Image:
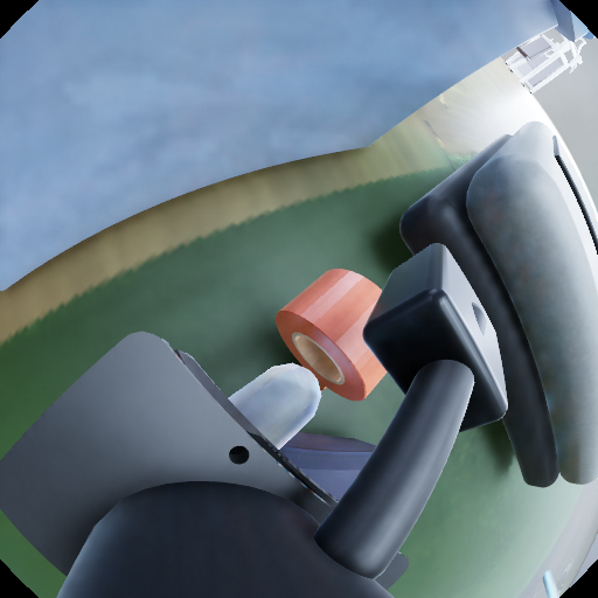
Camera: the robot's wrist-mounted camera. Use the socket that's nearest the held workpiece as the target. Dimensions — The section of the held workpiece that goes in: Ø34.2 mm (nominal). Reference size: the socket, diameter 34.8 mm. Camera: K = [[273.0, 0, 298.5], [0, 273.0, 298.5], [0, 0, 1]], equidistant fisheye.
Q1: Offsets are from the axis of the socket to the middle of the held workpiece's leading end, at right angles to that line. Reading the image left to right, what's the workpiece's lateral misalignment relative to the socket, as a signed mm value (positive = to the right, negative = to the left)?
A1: +4 mm
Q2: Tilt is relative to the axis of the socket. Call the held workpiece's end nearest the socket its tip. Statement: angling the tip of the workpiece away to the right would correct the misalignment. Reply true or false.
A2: false
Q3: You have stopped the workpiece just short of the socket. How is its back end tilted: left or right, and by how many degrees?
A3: Left, 3.7°
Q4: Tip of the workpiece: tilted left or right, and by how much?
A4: Right by 3.7°
